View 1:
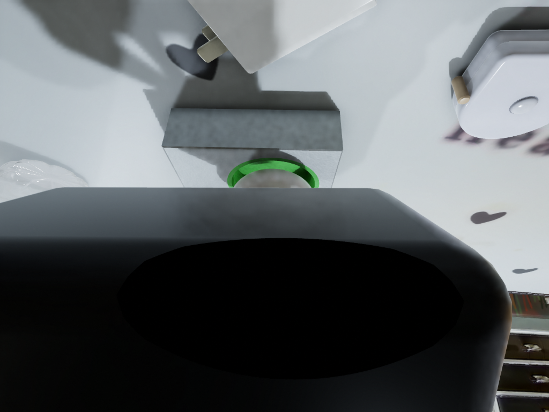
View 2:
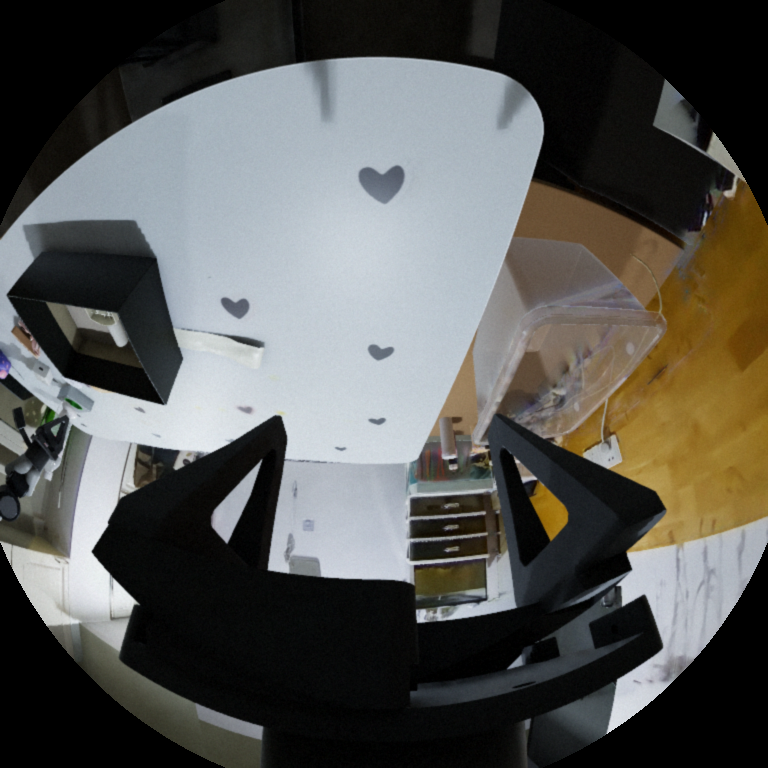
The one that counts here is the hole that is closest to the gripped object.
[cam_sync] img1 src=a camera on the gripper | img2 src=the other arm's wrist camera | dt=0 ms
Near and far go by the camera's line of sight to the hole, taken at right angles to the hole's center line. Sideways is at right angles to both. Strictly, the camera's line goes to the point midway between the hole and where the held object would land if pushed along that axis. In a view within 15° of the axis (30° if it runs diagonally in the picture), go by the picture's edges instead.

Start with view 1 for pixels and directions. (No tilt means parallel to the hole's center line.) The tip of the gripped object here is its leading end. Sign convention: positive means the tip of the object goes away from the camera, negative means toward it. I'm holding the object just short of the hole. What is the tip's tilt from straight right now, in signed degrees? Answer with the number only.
19
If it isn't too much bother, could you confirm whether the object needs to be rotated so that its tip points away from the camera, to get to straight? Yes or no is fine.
No
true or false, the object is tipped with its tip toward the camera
false
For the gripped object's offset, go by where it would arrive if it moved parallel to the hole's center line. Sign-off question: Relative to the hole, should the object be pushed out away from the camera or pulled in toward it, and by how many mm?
Out away from the camera, 3.2 mm
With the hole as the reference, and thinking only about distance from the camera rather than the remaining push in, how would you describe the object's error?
Closer to the camera than the target
